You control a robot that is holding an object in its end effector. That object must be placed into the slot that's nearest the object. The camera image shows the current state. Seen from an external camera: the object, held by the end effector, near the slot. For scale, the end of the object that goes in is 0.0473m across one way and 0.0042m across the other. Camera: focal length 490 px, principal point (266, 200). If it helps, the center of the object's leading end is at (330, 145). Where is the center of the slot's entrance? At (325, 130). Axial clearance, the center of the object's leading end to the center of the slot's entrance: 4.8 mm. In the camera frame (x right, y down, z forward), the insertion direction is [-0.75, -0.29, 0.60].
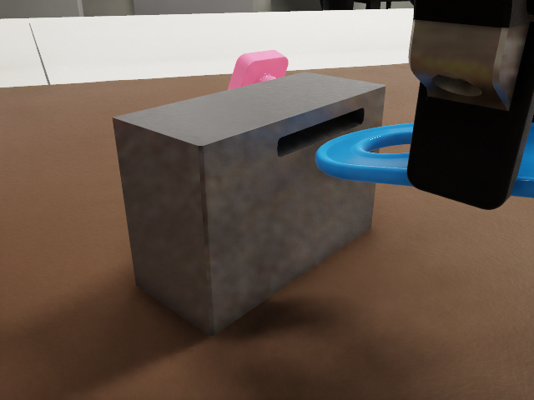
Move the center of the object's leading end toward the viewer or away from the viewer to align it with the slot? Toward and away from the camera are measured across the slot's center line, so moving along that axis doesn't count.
Away
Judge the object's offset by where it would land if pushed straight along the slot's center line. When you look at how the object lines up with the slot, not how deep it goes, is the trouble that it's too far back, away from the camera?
No
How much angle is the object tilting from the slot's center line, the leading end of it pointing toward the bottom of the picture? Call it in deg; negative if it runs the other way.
10
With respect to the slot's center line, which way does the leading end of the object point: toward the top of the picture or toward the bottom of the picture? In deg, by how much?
10 degrees down
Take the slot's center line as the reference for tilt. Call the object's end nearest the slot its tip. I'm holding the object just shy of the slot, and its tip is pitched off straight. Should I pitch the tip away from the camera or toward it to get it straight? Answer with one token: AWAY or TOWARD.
TOWARD
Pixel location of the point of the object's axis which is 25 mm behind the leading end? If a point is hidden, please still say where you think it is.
(400, 148)
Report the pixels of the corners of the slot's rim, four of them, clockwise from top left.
(277, 138), (364, 106), (363, 123), (277, 158)
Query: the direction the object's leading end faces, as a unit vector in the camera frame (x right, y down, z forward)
[-0.74, -0.11, 0.66]
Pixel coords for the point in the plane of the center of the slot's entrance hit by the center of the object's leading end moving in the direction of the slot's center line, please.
(318, 142)
